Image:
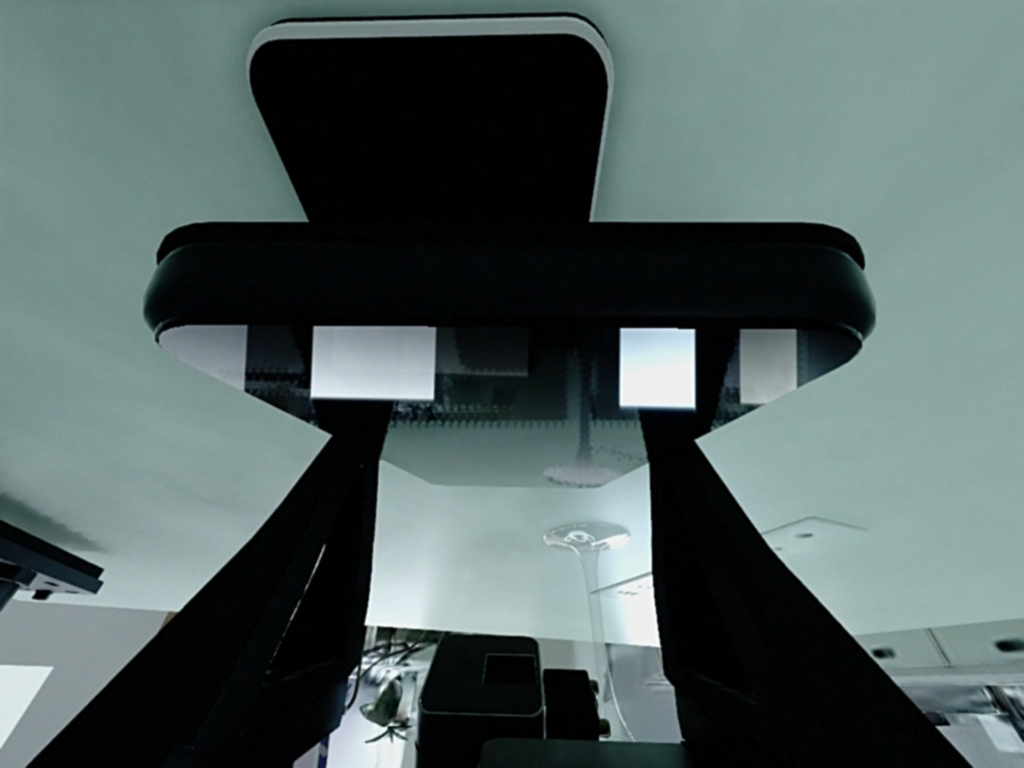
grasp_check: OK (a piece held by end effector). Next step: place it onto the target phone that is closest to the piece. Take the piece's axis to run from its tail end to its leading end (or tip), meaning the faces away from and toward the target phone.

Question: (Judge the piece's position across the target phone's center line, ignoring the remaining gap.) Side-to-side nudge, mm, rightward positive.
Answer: -16.1 mm
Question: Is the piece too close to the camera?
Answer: No.
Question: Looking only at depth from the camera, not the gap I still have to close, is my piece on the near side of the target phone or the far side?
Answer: It's on the far side.
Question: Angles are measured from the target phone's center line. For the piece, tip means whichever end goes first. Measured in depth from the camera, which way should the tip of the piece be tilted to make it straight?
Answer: Away from the camera
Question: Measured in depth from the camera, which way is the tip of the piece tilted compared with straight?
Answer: Toward the camera
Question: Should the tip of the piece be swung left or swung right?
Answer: It should be swung right.
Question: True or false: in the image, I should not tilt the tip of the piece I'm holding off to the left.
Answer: True
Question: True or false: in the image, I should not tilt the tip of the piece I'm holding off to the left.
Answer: True
